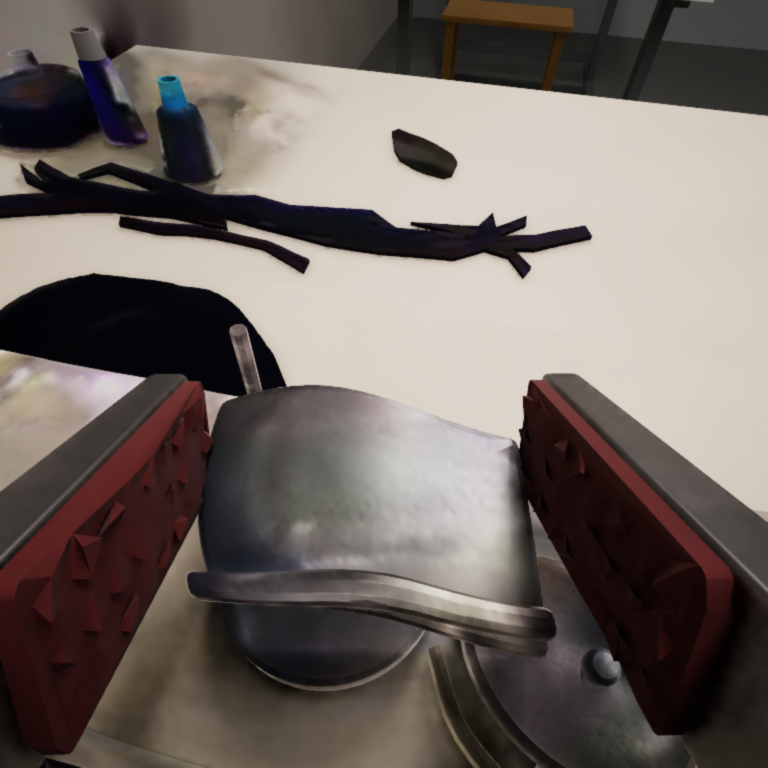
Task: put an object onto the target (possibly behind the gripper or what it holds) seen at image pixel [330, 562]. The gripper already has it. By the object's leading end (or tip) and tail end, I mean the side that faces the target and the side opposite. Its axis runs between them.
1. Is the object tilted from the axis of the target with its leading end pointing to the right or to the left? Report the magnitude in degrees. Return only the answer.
1.4 degrees right

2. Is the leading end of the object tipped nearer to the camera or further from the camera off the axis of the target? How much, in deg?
15.9 degrees further
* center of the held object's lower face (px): [373, 500]
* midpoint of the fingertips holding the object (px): [367, 431]
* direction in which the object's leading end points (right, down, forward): [-0.03, 0.39, 0.92]
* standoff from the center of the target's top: 26.1 mm
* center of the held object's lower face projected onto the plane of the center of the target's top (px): [373, 563]
